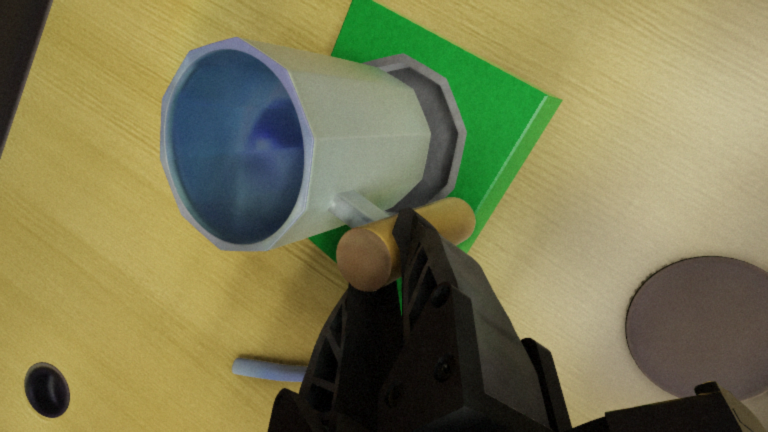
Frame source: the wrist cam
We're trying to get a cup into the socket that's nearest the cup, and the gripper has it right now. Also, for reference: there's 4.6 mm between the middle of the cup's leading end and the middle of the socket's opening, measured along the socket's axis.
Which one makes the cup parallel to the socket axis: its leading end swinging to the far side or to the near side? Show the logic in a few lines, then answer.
If it were straight, the cup would be seen about 35° from end-on
It's seen about 31° from end-on
Its rear end leans 35 - 31 = 4° to the near side, so its leading end points to the far side
=> near side

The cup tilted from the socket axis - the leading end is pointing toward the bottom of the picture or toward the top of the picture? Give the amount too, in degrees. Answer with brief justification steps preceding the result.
Leading end at x=366, y=141
50 mm back along its center line: x=312, y=144
If it were straight, that would be at x=307, y=141
The difference has a component of 3.7 px toward the bottom of the picture
At about 2.09 px/mm, that's 3.7 / 2.09 = 1.8 mm
Its rear end leans asin(1.8 / 50) = 2° that way, so its leading end points toward the top of the picture
=> 2° up

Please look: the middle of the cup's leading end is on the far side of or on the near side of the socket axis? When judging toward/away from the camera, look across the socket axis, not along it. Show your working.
Leading end at x=366, y=141, socket at x=387, y=142
Gap along the axis ≈ 4.6 mm
Pushed straight in, it lands at x=371, y=141
Its miss has a component of 16.1 px to the far side
Scale that way ≈ 1.45 px/mm
Offset = 16.1 / 1.45 = 11.1 mm
=> far side

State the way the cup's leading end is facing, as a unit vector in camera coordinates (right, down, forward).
[0.49, -0.17, 0.86]

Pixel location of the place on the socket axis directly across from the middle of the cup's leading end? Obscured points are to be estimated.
x=382, y=142
